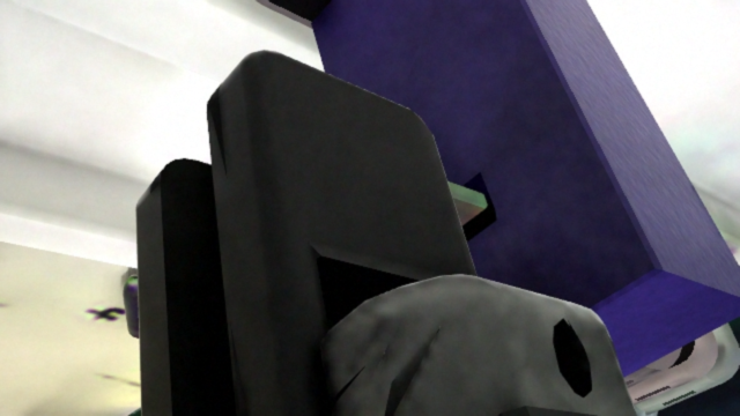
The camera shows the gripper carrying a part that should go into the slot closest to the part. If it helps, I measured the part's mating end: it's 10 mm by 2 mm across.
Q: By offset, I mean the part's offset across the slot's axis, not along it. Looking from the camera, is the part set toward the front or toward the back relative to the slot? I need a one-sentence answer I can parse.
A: It is set toward the front.
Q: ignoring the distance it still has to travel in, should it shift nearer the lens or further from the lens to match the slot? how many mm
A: further from the lens, 6.1 mm
